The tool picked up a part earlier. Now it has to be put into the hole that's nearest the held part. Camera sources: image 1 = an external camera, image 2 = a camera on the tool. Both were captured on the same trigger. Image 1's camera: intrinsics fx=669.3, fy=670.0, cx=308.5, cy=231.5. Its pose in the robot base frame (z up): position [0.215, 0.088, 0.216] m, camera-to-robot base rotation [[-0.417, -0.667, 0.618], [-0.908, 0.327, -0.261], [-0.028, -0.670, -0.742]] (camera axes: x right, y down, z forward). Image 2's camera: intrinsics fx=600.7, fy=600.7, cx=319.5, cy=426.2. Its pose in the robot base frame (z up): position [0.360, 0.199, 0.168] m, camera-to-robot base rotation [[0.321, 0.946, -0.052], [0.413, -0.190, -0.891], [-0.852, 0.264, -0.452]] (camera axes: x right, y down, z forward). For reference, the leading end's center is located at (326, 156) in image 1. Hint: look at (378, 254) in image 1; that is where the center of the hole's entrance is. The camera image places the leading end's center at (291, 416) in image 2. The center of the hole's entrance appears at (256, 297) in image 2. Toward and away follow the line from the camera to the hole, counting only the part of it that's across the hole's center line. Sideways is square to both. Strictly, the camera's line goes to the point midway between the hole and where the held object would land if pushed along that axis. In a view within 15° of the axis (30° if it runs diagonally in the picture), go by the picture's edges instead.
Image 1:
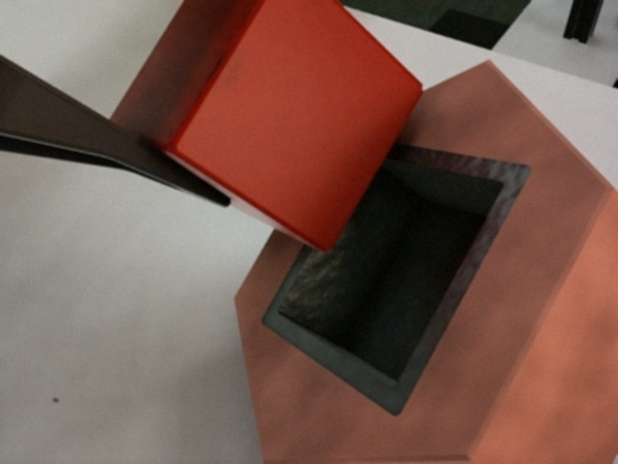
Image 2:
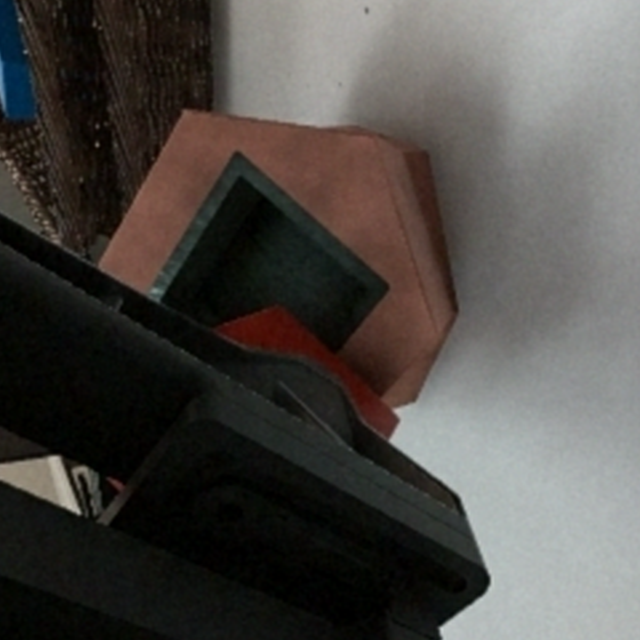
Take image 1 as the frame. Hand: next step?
Move the part 12.9 mm toward the bottom of the picture and 36.0 mm to the near side. Then push it straight in.

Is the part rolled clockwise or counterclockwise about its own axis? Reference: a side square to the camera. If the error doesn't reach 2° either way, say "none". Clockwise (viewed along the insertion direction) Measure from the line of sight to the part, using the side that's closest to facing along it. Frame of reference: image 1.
counterclockwise
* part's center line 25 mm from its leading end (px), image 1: (261, 106)
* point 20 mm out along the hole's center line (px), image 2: (229, 305)
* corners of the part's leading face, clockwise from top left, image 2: (279, 302), (403, 418), (301, 518), (191, 414)
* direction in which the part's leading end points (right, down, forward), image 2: [0.30, -0.31, 0.90]
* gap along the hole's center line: 6.6 mm
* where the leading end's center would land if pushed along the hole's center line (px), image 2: (298, 410)
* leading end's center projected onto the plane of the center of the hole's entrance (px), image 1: (341, 168)

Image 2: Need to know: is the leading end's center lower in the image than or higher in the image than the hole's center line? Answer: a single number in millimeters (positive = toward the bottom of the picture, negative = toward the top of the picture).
37.6

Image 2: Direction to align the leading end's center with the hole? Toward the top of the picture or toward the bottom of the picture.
up

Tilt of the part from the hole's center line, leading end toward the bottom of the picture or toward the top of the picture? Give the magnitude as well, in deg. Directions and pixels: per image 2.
0°
